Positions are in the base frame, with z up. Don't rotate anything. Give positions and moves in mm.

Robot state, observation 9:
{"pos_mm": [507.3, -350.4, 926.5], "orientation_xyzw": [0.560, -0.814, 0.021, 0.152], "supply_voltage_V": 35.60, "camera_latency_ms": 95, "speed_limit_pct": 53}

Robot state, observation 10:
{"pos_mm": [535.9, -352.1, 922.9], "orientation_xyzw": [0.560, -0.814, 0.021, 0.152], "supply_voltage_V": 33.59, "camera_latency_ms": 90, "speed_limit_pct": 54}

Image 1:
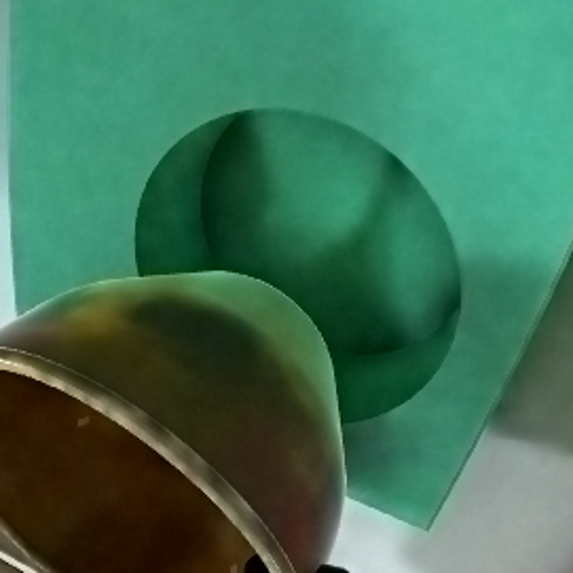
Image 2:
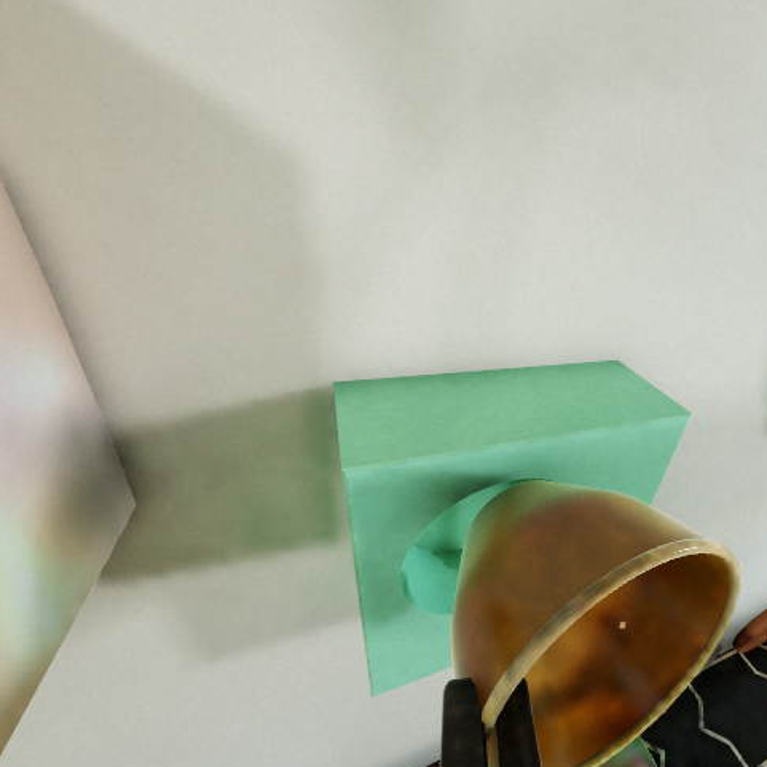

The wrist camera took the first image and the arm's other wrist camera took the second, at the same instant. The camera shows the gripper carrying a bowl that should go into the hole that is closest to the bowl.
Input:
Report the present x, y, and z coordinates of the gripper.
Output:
[535.9, -352.1, 922.9]
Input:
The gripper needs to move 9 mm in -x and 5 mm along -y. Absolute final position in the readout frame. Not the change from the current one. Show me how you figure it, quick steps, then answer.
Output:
Now at [535.9, -352.1, 922.9]
Move by [-9.0, -5.0, 0.0]
x: 535.9 - 9.0 = 526.9
y: -352.1 - 5.0 = -357.1
z: 922.9 + 0.0 = 922.9
Answer: [526.9, -357.1, 922.9]
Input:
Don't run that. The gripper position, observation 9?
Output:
[507.3, -350.4, 926.5]
